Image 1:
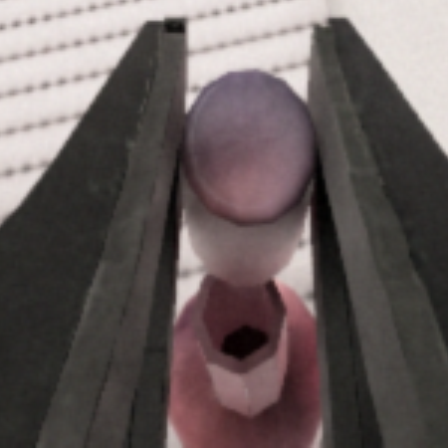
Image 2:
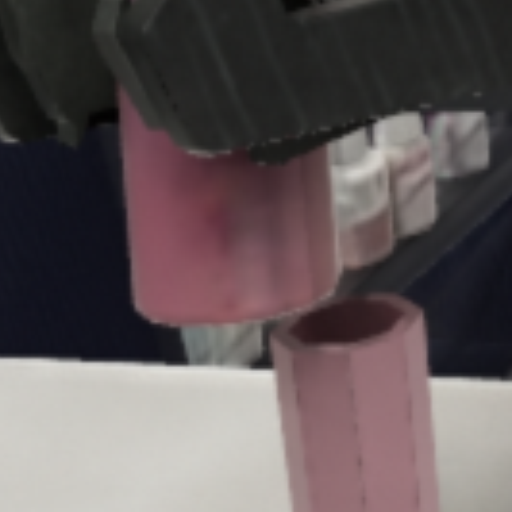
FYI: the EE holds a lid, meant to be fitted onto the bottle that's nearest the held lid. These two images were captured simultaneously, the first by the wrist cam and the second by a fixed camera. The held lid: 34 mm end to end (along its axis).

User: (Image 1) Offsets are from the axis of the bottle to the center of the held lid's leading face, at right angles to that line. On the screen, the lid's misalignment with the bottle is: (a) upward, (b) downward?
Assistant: (a) upward
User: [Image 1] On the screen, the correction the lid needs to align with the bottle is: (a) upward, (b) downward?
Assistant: (b) downward
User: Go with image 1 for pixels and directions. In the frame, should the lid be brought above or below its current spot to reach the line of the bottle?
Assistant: Below
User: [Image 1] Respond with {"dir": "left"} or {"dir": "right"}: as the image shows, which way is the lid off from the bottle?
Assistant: {"dir": "right"}
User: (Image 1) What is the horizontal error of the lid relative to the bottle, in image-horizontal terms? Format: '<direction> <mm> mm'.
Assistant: right 1 mm
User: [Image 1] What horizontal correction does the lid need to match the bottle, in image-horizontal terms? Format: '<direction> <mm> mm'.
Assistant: left 1 mm
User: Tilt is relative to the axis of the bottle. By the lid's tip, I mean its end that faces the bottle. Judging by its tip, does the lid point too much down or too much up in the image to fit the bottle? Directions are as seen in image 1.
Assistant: up
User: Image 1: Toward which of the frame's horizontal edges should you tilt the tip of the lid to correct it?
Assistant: Toward the bottom edge
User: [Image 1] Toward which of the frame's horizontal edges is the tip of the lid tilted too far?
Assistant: Toward the top edge
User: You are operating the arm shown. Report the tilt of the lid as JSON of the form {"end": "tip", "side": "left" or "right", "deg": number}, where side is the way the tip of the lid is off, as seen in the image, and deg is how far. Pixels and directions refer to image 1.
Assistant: {"end": "tip", "side": "left", "deg": 3}
